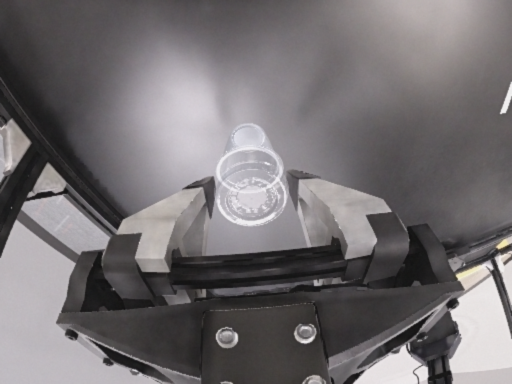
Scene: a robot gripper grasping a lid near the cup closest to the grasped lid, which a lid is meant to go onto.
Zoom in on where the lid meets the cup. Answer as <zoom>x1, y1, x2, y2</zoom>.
<zoom>190, 130, 300, 240</zoom>
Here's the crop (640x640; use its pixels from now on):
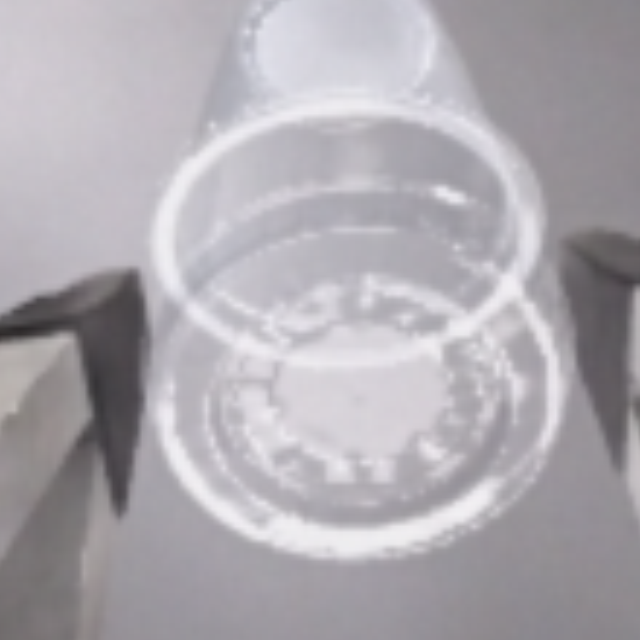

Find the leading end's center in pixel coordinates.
[358, 368]

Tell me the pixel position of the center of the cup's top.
[347, 245]

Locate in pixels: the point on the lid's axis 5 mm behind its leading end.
[360, 396]

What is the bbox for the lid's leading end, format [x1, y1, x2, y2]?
[140, 175, 574, 532]

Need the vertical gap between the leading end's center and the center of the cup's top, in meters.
0.0115 m

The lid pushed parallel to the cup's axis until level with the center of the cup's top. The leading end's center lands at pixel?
[353, 289]

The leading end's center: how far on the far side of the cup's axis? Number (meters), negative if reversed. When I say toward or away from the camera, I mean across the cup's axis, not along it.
0.0071

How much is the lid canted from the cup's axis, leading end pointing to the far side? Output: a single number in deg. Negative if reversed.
15

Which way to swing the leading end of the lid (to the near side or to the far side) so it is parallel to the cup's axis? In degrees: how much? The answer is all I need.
Near side, 15°
